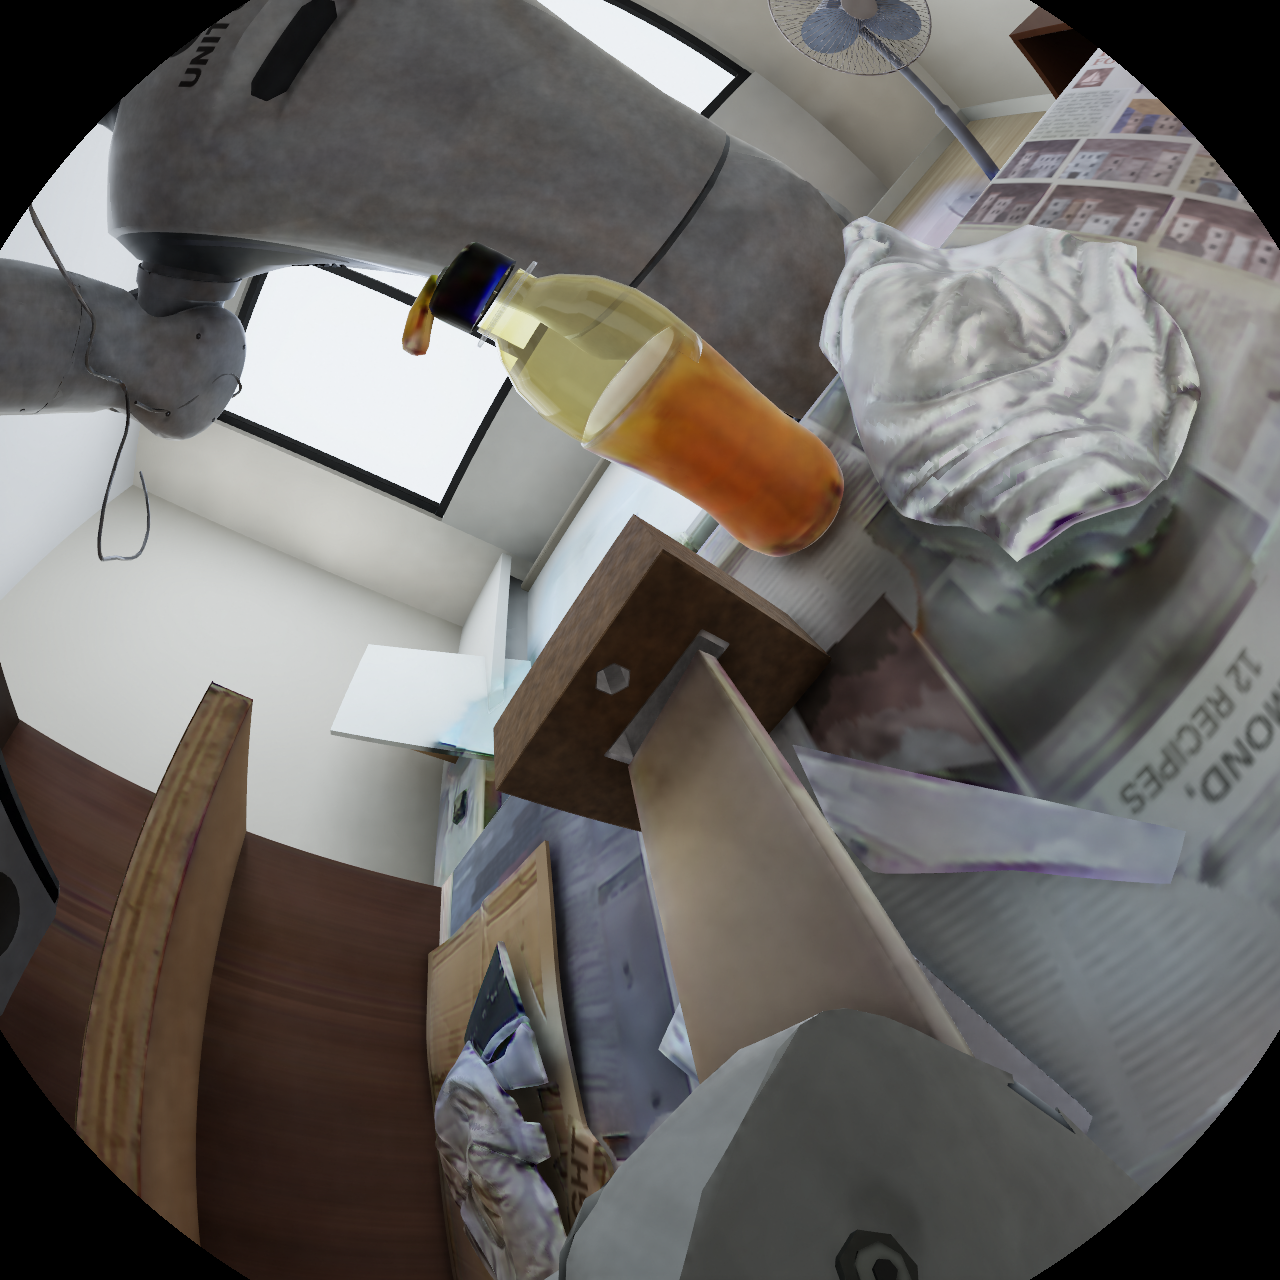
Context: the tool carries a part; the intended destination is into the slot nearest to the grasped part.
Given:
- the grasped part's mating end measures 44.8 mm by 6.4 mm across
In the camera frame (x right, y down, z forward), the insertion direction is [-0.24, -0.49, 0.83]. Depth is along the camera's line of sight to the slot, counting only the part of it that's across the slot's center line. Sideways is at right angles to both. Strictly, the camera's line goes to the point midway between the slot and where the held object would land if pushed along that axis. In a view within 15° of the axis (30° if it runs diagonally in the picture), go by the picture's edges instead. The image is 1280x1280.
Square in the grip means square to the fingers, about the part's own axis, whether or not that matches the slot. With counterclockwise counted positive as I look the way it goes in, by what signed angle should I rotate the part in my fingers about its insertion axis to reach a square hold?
5.7°
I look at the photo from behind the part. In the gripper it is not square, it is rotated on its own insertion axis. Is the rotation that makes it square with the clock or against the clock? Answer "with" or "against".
against
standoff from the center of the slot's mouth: 3 mm
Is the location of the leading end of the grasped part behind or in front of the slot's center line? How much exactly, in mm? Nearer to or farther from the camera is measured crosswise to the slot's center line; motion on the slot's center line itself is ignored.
2 mm behind
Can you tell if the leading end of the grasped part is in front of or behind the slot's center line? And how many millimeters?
2 mm behind
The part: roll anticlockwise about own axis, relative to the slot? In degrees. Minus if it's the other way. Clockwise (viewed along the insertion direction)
4.6
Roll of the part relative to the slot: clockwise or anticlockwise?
anticlockwise
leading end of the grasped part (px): (670, 712)
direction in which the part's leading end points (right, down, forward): [-0.14, -0.35, 0.93]
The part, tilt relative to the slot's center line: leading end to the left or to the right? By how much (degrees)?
1.8° right
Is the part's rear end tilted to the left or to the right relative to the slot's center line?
left
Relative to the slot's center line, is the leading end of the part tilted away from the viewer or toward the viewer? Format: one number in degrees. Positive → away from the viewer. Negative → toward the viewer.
11.5
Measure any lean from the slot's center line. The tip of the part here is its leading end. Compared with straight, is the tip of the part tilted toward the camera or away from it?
The tip is tilted 11.5° away from the camera.
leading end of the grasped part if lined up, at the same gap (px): (667, 707)
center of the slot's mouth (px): (664, 702)
